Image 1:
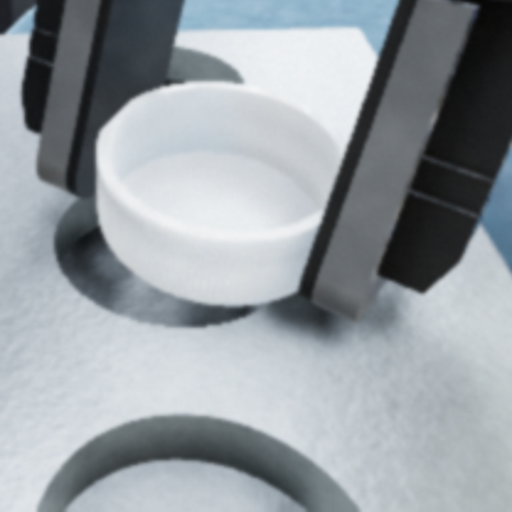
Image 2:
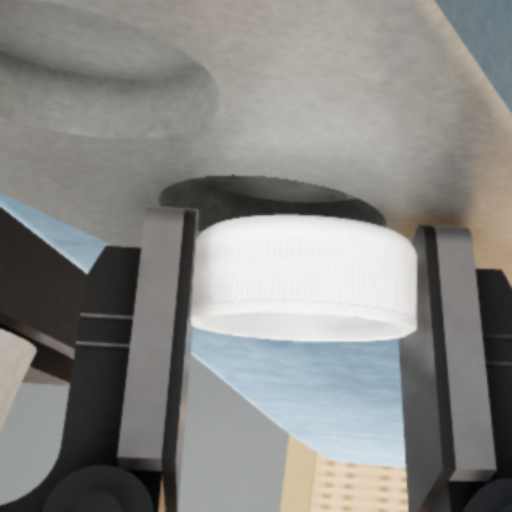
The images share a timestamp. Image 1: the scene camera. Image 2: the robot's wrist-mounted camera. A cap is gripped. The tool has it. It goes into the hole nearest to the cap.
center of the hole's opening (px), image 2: (273, 215)
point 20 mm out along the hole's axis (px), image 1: (176, 120)

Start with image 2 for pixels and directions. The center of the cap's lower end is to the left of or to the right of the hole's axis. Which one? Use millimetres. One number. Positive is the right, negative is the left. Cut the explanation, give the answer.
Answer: 5

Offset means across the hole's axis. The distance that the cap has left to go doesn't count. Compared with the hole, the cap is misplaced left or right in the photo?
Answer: Right
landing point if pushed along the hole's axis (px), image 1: (211, 244)
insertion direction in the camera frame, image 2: [0.09, -0.97, 0.24]
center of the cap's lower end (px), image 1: (213, 225)
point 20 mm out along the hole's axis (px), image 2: (258, 350)
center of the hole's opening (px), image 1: (171, 241)

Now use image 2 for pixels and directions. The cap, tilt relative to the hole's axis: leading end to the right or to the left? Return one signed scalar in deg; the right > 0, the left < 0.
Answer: -3

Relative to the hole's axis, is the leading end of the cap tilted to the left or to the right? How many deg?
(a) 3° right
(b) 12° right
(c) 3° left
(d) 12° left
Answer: c
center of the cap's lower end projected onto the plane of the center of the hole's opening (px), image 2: (308, 215)
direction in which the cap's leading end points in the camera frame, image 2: [0.03, -0.99, 0.17]
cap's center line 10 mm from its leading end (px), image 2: (303, 305)

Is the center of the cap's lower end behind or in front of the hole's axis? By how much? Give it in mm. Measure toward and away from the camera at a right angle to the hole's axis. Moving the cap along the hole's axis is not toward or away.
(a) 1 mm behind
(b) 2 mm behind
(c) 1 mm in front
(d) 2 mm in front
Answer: d

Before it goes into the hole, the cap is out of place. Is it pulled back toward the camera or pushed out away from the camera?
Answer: Pulled back
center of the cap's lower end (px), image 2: (306, 236)

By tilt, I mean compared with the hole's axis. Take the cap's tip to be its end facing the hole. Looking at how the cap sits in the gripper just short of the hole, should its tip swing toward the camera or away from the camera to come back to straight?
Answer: Its tip should swing 4° away from the camera.

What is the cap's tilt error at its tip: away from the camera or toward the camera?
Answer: The tip is off by 4° toward the camera.

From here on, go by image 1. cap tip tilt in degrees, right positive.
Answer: -2

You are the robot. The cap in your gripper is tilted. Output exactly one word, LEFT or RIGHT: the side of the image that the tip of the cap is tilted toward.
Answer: LEFT
